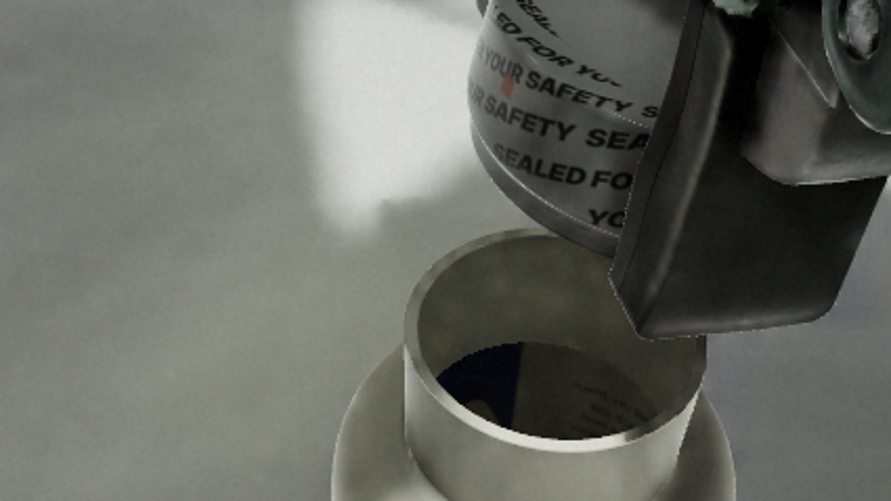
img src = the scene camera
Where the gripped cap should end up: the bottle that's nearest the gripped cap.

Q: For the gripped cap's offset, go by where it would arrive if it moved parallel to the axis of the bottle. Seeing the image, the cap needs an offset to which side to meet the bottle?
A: The left
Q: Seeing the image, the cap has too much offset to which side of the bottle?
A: The right
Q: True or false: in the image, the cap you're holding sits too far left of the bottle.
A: False
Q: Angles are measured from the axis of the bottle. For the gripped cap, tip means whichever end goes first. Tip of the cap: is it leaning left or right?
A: Left.
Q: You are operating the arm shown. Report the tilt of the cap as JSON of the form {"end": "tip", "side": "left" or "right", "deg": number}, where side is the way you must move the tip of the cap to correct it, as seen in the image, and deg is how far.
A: {"end": "tip", "side": "right", "deg": 8}
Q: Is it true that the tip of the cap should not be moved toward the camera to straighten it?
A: Yes
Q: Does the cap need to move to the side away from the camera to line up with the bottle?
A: No
